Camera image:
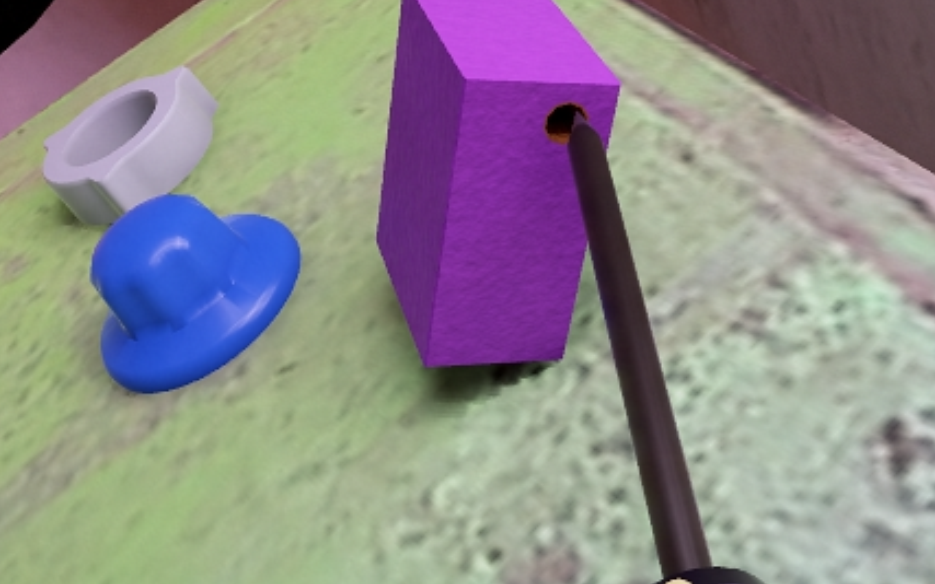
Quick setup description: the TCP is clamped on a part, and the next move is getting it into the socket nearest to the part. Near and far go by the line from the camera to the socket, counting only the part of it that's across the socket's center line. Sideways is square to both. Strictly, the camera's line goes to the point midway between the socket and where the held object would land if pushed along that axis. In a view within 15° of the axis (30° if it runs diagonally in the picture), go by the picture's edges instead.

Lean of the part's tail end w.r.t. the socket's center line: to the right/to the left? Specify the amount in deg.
13 deg left
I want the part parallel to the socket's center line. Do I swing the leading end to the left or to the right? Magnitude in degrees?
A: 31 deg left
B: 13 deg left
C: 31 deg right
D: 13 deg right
B
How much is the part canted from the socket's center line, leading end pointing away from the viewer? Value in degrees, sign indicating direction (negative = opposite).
-1
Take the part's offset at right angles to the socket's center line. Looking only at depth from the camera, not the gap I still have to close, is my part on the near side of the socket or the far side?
It's on the near side.
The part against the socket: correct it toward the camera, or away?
away
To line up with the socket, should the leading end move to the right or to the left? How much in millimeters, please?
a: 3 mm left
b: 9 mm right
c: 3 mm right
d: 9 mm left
a
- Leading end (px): (576, 109)
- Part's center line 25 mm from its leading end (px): (598, 203)
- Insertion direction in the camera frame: [-0.33, -0.56, 0.76]
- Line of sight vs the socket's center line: 33 deg
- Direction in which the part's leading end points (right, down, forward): [-0.15, -0.69, 0.71]
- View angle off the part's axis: 36 deg
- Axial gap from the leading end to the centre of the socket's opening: 4 mm
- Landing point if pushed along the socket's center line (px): (569, 100)
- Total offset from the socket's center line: 4 mm
